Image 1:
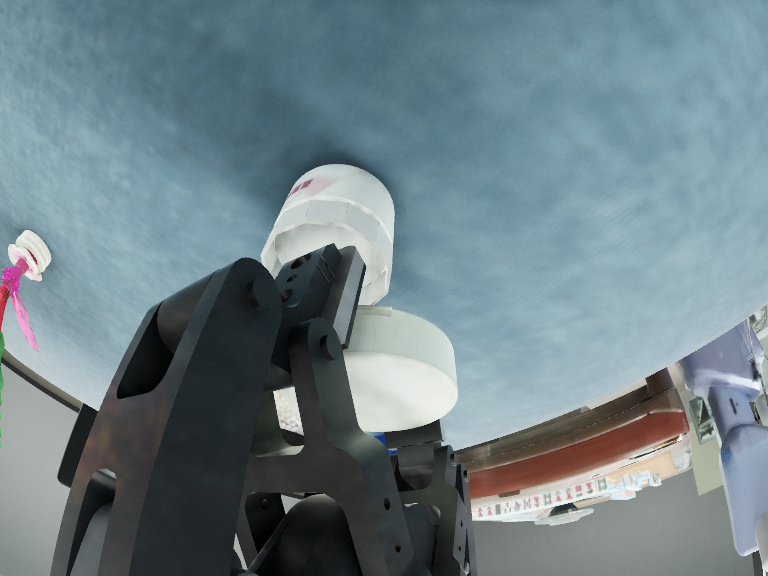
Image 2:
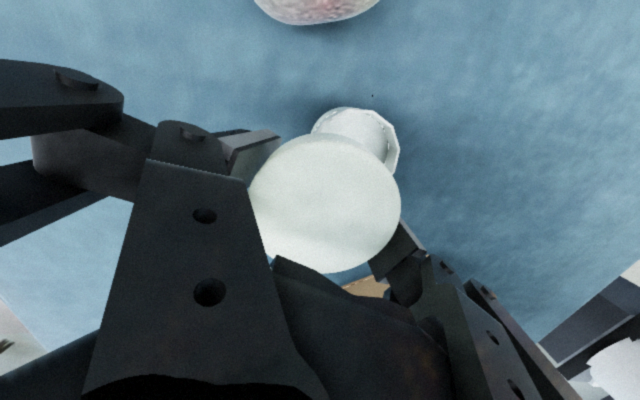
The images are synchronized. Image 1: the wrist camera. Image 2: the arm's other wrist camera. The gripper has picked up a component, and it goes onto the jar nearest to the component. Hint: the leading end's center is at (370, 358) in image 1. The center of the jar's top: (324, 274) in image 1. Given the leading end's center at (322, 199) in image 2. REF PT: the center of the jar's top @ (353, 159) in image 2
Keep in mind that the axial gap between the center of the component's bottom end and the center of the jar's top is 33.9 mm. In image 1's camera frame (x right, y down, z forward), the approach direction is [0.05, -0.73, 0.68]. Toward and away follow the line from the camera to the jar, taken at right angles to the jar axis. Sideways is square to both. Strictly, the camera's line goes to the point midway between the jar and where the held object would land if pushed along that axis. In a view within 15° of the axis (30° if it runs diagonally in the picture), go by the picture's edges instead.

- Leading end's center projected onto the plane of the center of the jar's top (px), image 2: (319, 172)
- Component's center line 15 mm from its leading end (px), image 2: (323, 218)
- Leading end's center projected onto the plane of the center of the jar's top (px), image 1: (377, 283)
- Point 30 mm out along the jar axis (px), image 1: (310, 338)

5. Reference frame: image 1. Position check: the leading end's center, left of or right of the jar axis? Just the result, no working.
Right
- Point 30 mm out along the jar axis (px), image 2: (367, 178)

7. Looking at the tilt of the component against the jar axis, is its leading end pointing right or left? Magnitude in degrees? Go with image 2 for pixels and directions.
Right, 1 degree
